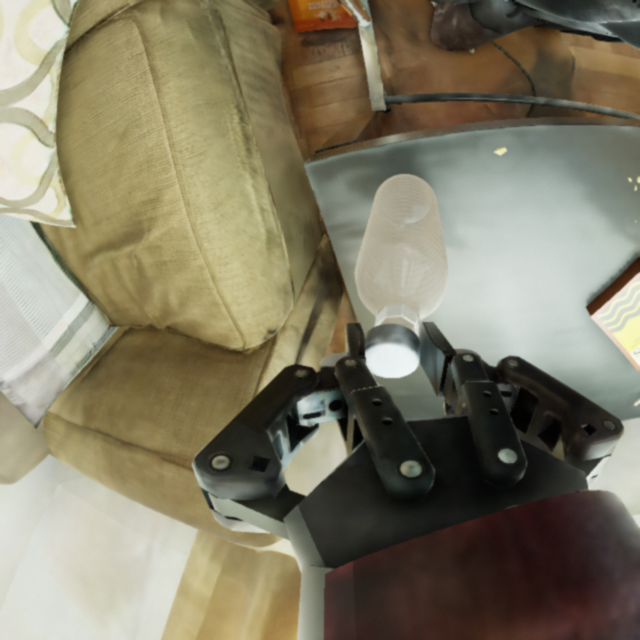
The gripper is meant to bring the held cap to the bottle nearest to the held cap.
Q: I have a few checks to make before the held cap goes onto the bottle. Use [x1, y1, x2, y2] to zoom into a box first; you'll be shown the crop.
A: [350, 310, 450, 410]
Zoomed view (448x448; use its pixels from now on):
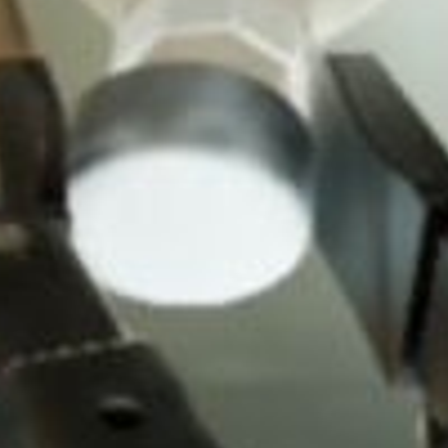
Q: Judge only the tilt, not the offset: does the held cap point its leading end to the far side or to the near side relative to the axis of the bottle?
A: near side
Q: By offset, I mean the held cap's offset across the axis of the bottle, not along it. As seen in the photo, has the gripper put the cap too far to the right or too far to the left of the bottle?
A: It has put it too far to the left.
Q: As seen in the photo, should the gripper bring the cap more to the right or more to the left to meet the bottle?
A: It should bring it more to the right.
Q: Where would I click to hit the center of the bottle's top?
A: [208, 96]
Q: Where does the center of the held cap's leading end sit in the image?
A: [186, 147]
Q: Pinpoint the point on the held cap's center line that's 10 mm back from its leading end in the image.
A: [179, 214]
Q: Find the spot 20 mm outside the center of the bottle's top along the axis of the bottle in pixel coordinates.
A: [197, 217]
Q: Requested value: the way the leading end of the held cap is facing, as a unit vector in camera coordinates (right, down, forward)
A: [0.21, -0.71, 0.68]
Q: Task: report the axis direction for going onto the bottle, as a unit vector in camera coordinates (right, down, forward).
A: [0.23, -0.66, 0.72]
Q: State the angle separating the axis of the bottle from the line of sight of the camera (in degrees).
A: 43
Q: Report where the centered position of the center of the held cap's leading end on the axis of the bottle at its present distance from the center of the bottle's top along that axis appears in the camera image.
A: [203, 148]
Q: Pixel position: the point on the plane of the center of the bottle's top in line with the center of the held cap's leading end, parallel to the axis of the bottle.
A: [191, 95]
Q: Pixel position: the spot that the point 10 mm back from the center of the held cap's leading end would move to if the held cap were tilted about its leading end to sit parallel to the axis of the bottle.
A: [179, 210]
